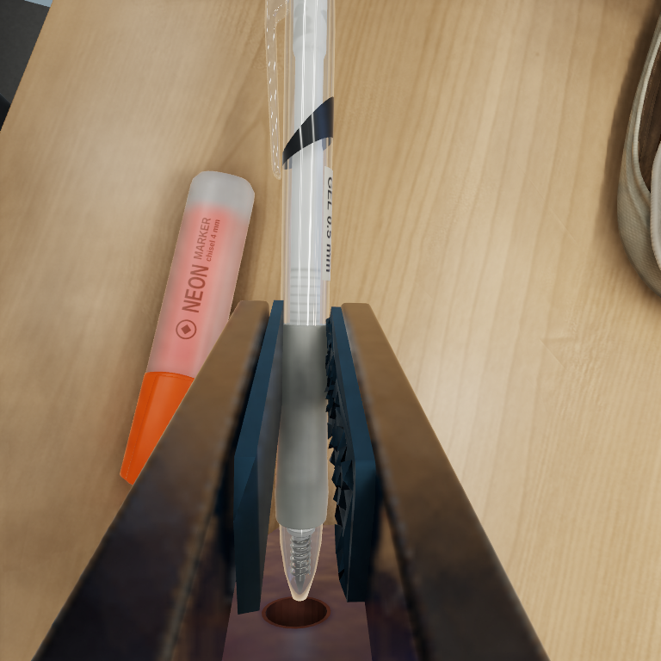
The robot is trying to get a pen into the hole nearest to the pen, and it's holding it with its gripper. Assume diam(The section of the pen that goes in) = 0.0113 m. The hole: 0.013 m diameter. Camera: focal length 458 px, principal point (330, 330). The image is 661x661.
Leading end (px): (299, 596)
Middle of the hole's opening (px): (296, 611)
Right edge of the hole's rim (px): (327, 610)
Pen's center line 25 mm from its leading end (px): (301, 483)
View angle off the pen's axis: 56°
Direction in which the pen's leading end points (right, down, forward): [-0.02, 1.00, 0.07]
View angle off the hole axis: 66°
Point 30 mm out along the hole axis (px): (298, 464)
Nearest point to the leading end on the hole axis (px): (296, 600)
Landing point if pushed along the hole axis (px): (299, 606)

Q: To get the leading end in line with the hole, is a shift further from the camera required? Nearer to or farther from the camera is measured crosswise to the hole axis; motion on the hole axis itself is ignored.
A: No

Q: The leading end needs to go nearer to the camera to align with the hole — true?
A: Yes

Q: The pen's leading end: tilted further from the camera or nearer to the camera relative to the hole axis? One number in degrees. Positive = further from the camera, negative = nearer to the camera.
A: 12

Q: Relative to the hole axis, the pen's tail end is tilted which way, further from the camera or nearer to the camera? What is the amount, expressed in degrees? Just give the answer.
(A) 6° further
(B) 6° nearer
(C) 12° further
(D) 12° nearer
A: D
